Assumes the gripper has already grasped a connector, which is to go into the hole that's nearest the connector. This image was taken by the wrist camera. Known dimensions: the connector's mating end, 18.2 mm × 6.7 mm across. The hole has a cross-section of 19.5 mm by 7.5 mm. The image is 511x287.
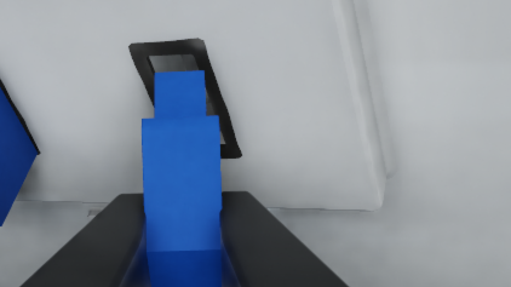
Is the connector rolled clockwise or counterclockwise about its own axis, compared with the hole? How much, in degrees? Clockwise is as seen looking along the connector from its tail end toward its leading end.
15° clockwise
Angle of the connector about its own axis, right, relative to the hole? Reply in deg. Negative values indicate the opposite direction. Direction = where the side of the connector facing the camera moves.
15
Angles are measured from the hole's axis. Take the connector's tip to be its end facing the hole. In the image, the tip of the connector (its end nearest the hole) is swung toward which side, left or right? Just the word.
left
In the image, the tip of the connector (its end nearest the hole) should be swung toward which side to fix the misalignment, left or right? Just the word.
right
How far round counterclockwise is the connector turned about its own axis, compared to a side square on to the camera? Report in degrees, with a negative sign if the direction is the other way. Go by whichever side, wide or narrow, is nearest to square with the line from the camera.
1
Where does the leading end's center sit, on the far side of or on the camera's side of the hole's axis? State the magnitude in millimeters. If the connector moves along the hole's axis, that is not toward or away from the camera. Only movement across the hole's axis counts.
2.7 mm to the camera's side
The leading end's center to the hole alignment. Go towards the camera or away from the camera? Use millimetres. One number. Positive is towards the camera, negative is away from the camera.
-2.7
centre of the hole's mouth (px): (187, 103)
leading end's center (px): (182, 116)
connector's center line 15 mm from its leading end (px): (184, 201)
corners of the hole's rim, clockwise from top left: (144, 55), (193, 53), (227, 148), (182, 148)
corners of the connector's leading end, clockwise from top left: (154, 72), (204, 70), (206, 156), (162, 158)
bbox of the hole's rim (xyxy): [144, 53, 227, 148]
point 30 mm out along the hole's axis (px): (127, 269)
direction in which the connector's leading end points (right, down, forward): [0.01, -0.74, 0.67]
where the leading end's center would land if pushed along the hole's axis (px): (191, 91)
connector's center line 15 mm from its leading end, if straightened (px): (152, 197)
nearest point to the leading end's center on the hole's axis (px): (178, 128)
